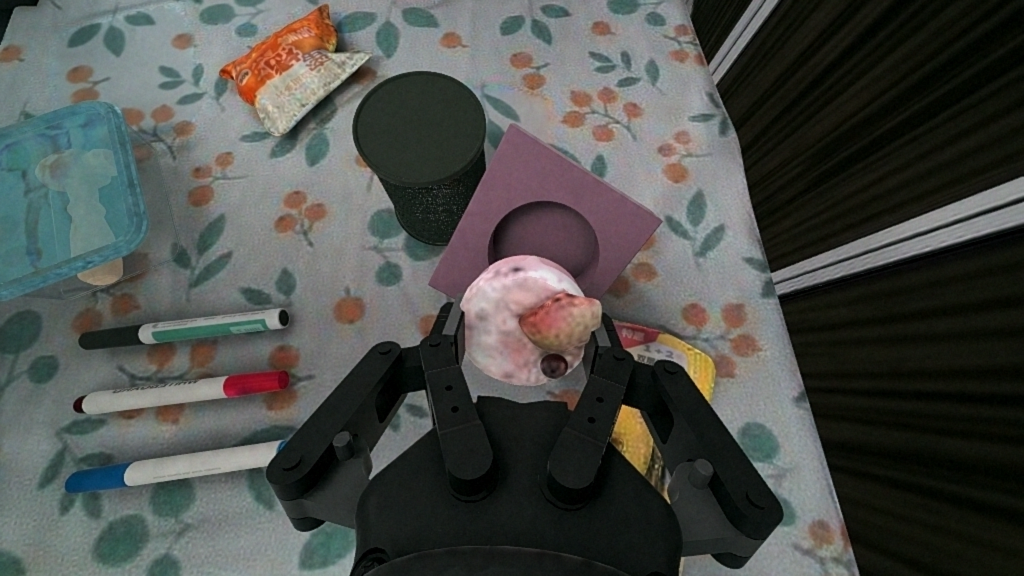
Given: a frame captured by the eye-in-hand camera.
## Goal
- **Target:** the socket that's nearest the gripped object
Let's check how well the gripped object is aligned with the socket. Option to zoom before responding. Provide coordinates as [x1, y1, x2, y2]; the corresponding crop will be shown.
[420, 140, 700, 420]
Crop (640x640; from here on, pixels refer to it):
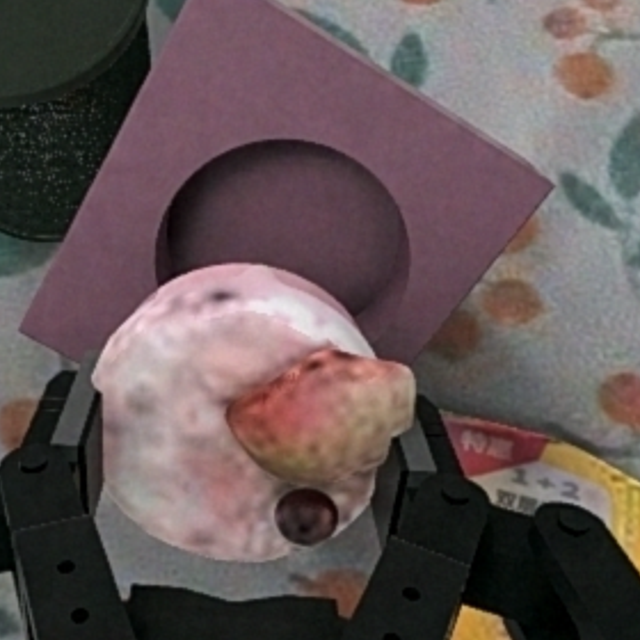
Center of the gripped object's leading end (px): (242, 380)
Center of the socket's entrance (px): (280, 267)
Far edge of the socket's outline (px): (271, 378)
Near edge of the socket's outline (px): (291, 138)
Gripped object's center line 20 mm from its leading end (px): (237, 426)
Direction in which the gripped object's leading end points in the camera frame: [0.09, -0.46, 0.88]
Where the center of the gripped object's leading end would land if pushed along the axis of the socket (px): (249, 320)
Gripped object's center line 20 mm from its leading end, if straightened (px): (237, 424)

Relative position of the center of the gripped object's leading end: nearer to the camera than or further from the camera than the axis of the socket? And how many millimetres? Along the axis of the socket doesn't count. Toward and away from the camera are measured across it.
16.5 mm further

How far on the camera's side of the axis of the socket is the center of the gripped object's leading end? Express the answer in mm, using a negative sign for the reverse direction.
-16.5

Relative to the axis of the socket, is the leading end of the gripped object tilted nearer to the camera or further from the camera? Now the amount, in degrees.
1.4 degrees nearer
